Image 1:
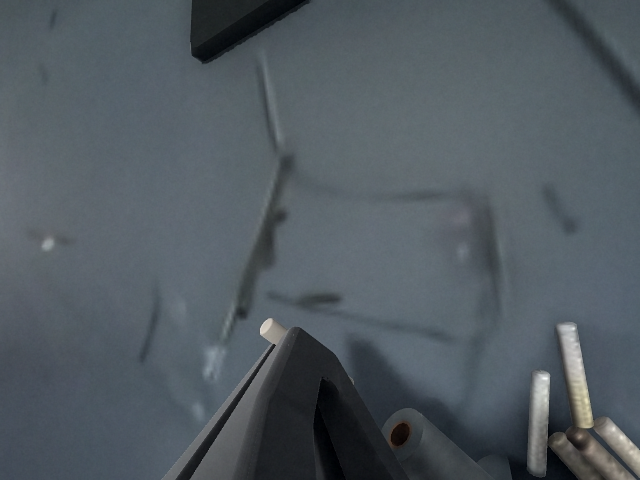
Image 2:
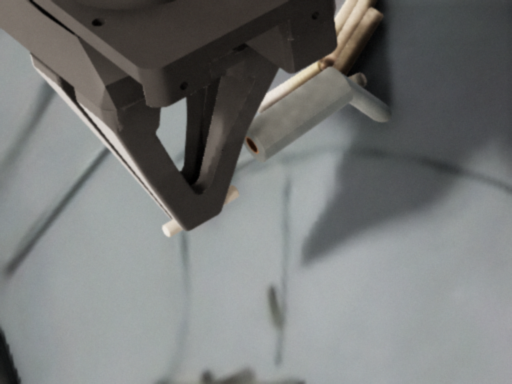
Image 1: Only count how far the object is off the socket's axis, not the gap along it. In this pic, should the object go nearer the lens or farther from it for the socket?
Nearer
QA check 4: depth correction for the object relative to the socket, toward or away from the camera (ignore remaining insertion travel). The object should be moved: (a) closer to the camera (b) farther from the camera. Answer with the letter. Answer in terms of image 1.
a
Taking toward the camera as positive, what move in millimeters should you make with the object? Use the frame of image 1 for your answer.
9.5 mm
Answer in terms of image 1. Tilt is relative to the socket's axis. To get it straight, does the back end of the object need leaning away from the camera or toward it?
Away from the camera
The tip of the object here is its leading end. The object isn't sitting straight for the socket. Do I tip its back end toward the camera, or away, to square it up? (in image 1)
Away
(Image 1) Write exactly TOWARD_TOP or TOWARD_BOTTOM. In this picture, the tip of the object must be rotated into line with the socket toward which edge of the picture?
TOWARD_BOTTOM
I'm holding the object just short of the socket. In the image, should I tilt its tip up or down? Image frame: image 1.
Down
